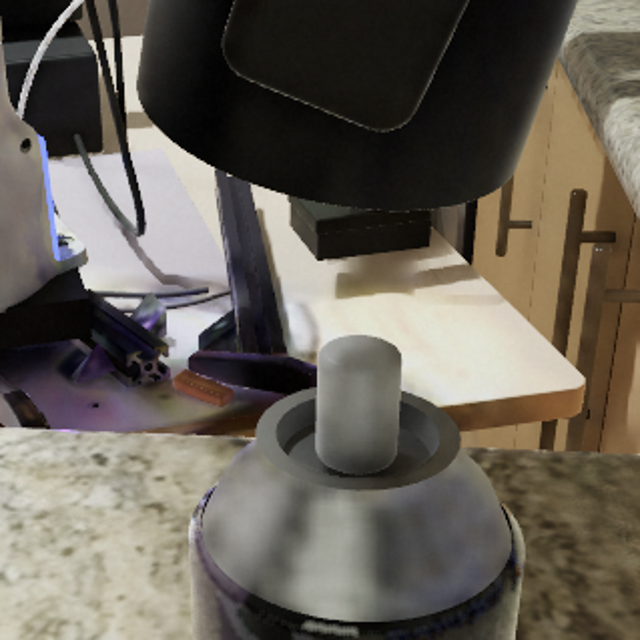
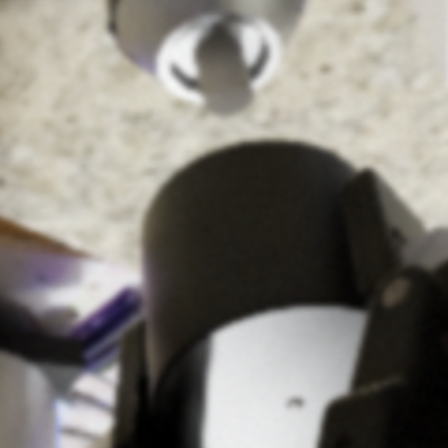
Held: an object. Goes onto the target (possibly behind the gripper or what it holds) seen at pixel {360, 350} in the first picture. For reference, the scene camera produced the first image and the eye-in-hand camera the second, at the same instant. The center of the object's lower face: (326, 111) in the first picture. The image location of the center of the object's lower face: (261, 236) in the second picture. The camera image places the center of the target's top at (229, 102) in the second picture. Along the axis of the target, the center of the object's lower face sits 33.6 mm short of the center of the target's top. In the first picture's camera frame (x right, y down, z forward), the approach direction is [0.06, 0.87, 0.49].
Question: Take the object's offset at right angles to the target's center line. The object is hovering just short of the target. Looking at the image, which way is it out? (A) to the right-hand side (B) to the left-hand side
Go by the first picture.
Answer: B
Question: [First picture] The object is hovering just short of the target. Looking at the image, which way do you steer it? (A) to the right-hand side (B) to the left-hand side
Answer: A
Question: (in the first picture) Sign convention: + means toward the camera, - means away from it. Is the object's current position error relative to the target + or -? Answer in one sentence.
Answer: The error is -.
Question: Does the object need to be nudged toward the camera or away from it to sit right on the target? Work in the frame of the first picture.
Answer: Toward it
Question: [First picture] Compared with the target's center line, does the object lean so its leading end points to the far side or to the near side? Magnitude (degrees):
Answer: far side, 7°
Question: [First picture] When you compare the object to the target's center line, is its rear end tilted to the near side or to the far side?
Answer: near side
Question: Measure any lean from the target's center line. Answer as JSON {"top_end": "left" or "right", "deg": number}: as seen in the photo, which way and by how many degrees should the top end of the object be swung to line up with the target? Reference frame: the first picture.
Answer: {"top_end": "left", "deg": 12}
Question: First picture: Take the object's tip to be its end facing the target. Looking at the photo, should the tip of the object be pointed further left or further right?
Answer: It should be pointed further right.
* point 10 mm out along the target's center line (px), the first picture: (362, 286)
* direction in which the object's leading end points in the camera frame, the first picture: [-0.13, 0.78, 0.62]
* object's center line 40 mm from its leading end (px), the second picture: (288, 375)
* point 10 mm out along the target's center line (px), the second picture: (237, 134)
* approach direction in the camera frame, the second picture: [-0.20, -0.63, 0.75]
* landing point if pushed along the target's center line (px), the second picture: (233, 121)
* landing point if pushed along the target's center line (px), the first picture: (321, 336)
